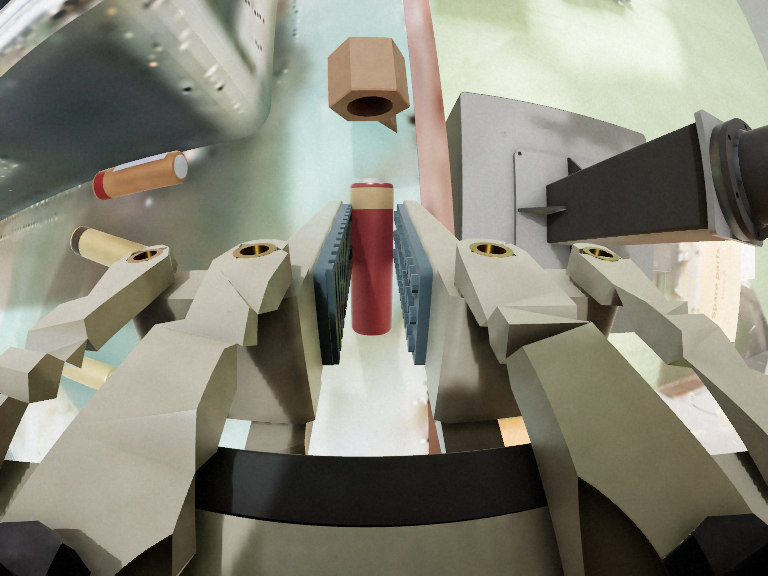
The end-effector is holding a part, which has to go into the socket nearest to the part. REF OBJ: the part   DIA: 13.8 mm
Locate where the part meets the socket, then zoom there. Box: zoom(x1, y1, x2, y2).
zoom(170, 60, 530, 420)
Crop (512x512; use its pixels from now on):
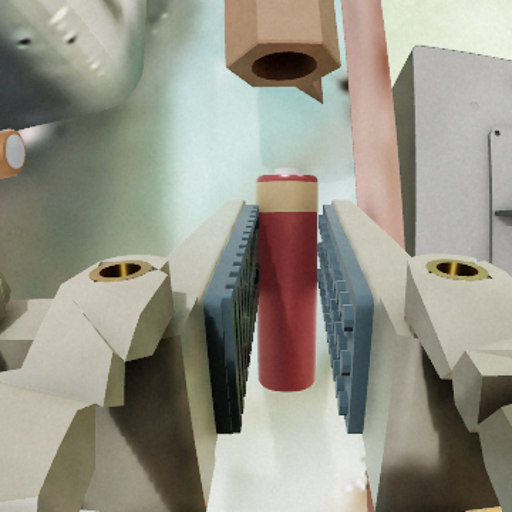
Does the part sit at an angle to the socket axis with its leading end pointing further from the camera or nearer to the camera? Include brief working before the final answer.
If it were straight, the part would be seen about 75° from end-on
It's seen about 85° from end-on
Its back end leans 85 - 75 = 10° further from the camera, so its leading end points nearer to the camera
Final answer: Nearer
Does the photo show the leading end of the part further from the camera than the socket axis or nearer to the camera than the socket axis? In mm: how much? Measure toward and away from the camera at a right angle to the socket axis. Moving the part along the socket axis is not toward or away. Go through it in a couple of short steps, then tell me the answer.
Leading end at (286, 169), socket at (284, 66)
Gap along the axis ≈ 23.7 mm
Pushed straight in, it lands at (280, 74)
Its miss has a component of 7.1 px further from the camera
Scale that way ≈ 1.87 px/mm
Offset = 7.1 / 1.87 = 3.8 mm
Final answer: 3.8 mm further
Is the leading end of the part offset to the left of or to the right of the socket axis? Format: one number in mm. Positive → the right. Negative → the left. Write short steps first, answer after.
Leading end at (286, 169), socket at (284, 66)
Gap along the axis ≈ 23.7 mm
Pushed straight in, it lands at (280, 74)
Its miss has a component of 4.2 px to the left
Scale that way ≈ 4.39 px/mm
Offset = 4.2 / 4.39 = 1.0 mm
Final answer: -1.0
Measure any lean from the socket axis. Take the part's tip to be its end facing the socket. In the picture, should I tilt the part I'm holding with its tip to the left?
Yes
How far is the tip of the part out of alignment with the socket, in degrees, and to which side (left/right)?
4 degrees, right
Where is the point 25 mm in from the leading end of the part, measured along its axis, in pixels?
(286, 279)
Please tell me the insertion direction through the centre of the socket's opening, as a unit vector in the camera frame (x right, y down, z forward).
[-0.07, -1.00, -0.07]
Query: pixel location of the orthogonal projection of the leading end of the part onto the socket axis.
(290, 164)
